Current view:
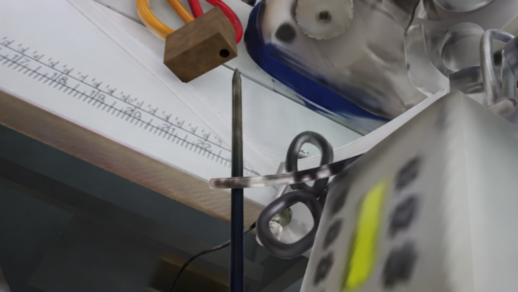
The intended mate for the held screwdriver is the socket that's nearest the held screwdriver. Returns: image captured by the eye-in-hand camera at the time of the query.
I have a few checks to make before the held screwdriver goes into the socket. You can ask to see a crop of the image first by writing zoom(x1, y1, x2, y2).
zoom(190, 10, 290, 110)
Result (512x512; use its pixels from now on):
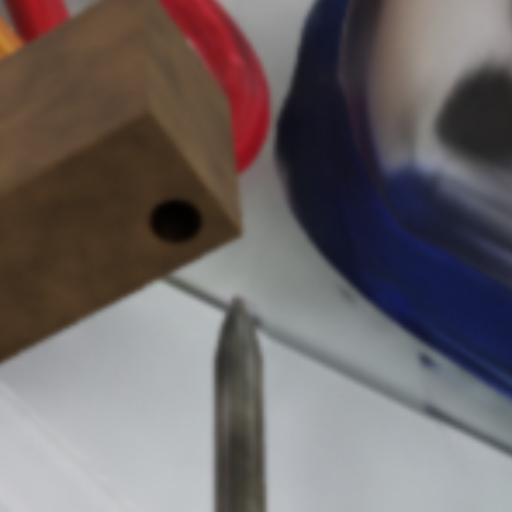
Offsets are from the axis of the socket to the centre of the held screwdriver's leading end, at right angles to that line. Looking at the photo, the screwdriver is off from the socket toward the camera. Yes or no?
Yes
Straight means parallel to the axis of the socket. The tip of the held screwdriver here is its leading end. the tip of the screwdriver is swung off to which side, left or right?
right
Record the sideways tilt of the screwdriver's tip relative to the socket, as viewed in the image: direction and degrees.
Right, 4.4°
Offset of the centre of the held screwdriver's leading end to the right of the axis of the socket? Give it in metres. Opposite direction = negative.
0.0076
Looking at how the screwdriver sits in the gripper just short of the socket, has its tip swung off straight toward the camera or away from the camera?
Its tip has swung 2.2° toward the camera.
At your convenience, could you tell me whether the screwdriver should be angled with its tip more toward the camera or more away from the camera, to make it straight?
Away
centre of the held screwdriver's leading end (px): (238, 299)
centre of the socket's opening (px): (175, 221)
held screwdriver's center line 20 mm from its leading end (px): (236, 406)
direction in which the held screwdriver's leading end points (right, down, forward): [-0.03, -0.81, 0.59]
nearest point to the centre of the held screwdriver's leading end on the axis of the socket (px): (182, 319)
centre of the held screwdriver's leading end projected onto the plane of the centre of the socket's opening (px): (228, 201)
